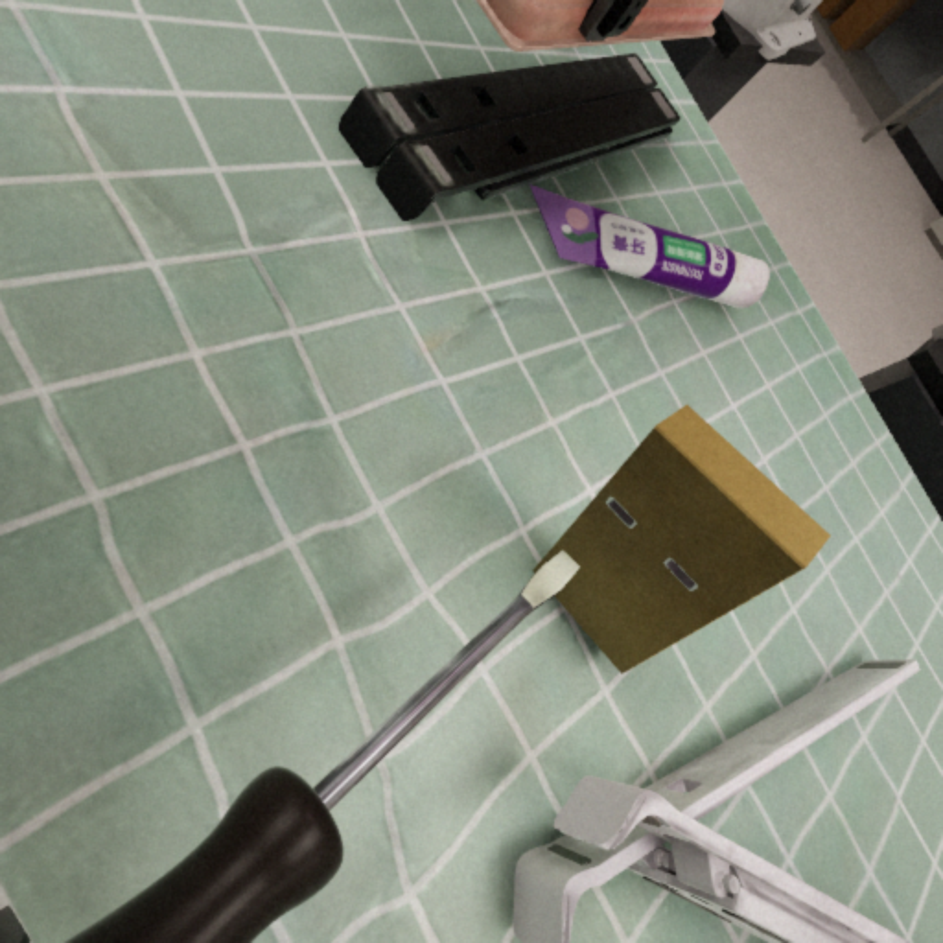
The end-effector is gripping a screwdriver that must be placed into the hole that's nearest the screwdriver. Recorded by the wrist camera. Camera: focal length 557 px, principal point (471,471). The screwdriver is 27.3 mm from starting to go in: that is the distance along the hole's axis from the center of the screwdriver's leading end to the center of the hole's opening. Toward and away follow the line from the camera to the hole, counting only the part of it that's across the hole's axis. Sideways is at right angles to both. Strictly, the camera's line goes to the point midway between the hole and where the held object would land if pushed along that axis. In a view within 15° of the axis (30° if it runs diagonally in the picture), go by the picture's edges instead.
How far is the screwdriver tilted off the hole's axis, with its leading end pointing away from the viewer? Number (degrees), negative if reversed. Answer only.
6.3

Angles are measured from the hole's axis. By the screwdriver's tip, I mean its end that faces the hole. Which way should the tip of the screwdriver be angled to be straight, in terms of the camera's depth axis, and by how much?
Toward the camera, 6.3°

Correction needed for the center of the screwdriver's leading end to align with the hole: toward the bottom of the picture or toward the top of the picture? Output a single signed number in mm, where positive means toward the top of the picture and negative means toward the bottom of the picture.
1.7

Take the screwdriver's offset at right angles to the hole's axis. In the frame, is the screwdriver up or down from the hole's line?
It's down from the line in the frame.

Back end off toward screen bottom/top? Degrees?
Toward screen bottom, 3.8°

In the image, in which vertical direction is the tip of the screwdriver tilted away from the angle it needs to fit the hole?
Up

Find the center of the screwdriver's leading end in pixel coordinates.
(570,559)

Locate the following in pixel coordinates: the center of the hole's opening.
(621,512)

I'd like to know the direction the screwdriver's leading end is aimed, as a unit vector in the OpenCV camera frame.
[0.64, -0.40, 0.66]

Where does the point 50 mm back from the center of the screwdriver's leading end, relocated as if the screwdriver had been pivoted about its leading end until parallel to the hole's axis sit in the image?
(456,650)

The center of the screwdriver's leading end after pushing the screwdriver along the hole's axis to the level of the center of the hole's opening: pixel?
(619,520)
